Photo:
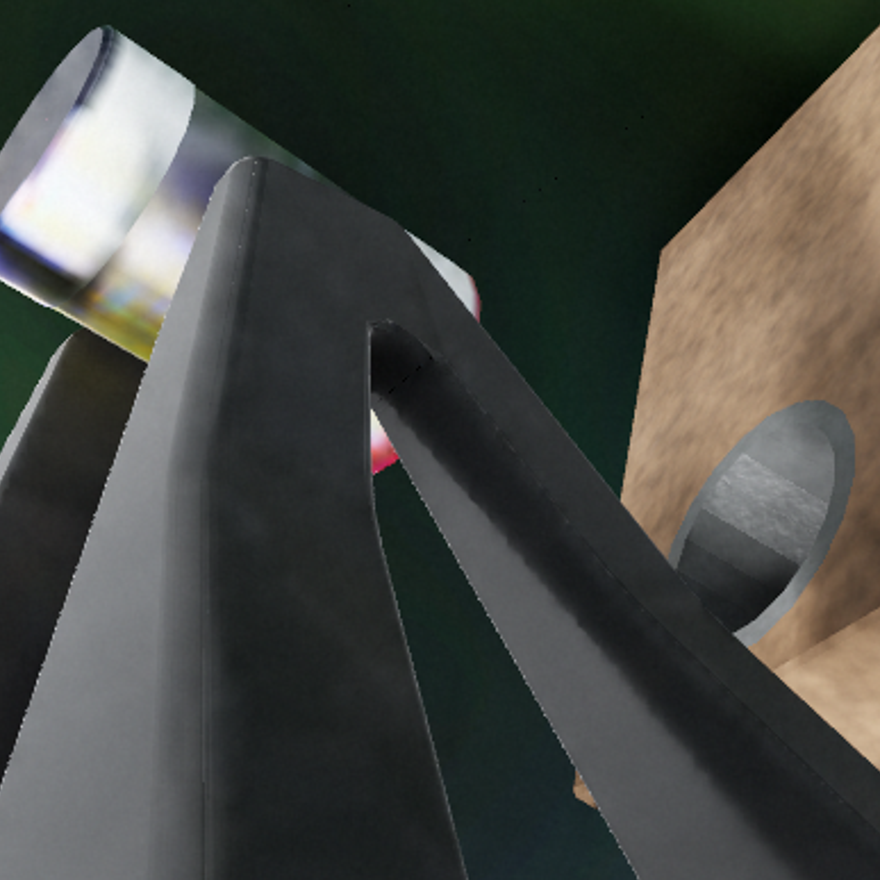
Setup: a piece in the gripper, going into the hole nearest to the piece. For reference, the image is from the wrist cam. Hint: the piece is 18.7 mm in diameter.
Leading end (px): x=400, y=372
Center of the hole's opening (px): x=749, y=529
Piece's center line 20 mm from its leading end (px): x=193, y=241
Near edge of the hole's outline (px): x=805, y=560
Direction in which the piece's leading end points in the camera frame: [0.78, 0.50, 0.37]
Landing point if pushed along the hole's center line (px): x=729, y=565
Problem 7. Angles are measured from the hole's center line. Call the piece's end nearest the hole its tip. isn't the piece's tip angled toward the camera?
no
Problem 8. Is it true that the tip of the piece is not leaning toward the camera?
Yes
